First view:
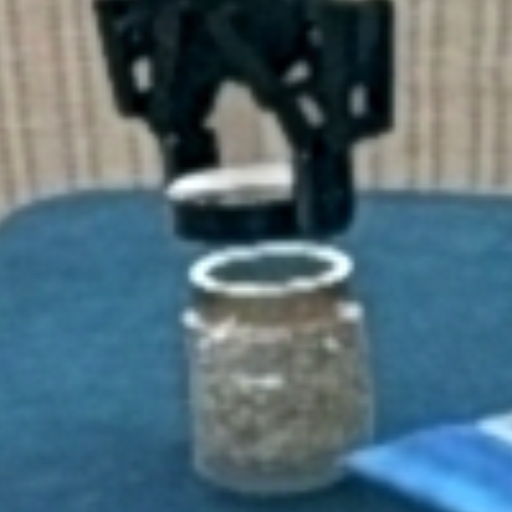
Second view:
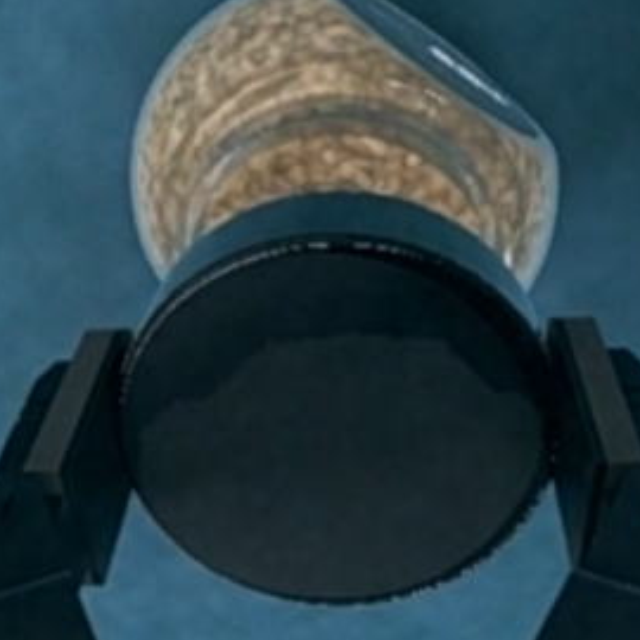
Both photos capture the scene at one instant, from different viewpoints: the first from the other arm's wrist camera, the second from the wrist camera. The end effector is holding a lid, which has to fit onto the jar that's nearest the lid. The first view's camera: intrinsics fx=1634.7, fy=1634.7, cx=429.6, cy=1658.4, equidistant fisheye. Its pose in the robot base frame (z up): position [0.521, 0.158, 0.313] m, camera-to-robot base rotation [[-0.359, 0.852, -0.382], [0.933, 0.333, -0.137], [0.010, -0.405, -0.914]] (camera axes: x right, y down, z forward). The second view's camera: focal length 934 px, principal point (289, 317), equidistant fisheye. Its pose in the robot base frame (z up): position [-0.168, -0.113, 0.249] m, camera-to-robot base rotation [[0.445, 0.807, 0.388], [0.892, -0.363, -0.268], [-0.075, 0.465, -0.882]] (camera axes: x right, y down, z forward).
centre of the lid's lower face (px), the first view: (255, 224)
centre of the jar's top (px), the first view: (270, 268)
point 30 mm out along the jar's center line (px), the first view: (267, 203)
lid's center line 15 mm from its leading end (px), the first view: (254, 190)
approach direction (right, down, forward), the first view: [-0.01, 0.41, 0.91]
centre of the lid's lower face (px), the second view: (341, 382)
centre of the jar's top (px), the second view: (338, 282)
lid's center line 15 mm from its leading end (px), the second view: (338, 434)
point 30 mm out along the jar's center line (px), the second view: (332, 368)
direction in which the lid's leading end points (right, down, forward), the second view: [0.08, -0.45, 0.89]
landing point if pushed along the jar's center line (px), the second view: (344, 318)
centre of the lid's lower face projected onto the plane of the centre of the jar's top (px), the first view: (258, 272)
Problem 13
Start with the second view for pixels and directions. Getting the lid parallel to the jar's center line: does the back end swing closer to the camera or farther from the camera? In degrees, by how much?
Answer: farther, 1°
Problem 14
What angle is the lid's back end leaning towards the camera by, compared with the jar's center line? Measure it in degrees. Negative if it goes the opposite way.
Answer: 1
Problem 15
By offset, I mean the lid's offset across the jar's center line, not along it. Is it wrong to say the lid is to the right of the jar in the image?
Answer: No
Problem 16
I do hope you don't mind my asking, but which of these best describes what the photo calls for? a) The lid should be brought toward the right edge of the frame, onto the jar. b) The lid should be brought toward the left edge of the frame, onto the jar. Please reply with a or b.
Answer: b
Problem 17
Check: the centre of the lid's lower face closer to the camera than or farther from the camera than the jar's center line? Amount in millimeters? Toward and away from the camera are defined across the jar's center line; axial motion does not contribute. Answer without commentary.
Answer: farther, 7.1 mm
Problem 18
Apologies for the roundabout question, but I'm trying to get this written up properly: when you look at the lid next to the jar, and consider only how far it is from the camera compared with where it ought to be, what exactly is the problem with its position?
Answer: It's too far from the camera
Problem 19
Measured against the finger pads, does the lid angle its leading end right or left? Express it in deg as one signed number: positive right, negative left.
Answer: 0
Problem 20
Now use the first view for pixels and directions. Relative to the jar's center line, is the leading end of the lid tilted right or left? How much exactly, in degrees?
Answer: 0°
